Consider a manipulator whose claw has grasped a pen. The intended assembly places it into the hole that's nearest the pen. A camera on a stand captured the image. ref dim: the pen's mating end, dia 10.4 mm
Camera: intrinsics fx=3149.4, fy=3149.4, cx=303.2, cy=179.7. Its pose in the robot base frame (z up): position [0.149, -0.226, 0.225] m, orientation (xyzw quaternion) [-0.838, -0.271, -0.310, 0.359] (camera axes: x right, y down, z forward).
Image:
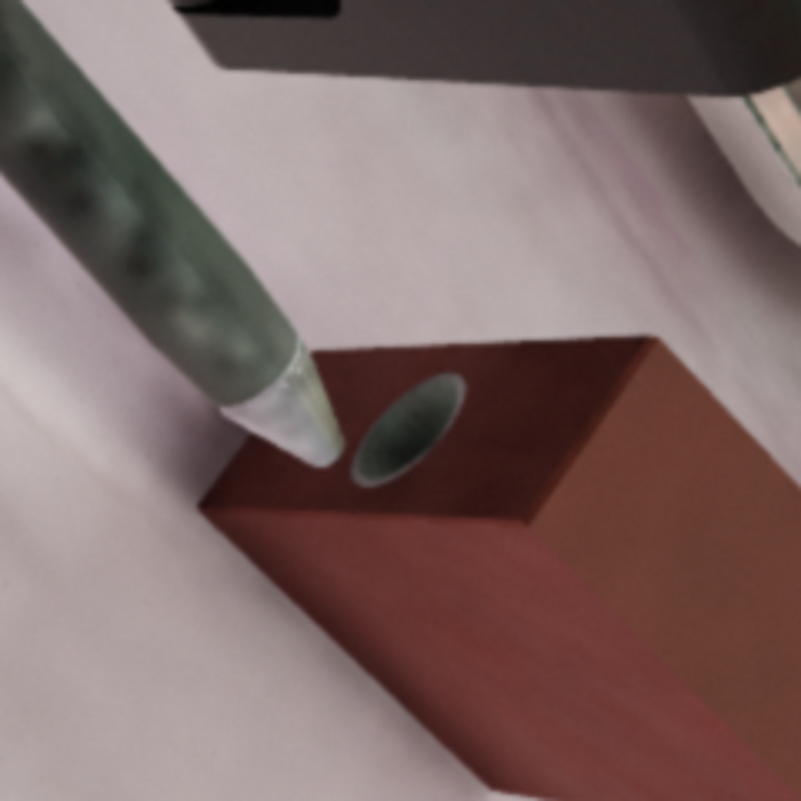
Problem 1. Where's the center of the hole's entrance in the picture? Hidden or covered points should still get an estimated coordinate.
(408, 429)
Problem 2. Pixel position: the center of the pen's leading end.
(332, 456)
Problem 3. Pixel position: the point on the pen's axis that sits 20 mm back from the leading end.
(185, 288)
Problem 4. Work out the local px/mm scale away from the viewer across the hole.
4.7
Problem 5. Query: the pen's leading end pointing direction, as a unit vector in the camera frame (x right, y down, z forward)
[0.60, 0.72, 0.35]
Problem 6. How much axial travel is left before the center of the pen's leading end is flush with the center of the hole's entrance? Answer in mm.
3.4 mm
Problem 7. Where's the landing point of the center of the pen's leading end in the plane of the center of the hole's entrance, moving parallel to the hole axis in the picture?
(358, 482)
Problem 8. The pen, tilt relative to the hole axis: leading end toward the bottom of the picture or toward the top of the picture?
Down
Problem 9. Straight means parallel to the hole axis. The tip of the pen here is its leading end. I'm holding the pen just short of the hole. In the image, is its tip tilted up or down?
Down
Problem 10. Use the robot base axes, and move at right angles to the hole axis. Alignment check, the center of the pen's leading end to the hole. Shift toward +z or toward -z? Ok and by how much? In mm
4.5 mm +z
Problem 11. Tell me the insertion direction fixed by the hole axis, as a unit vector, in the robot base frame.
[1.00, 0.00, 0.00]
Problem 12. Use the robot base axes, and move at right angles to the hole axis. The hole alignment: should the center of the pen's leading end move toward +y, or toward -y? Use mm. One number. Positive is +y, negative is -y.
4.2
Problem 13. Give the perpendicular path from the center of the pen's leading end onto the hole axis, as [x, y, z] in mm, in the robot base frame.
[0.0, 4.2, 4.5]
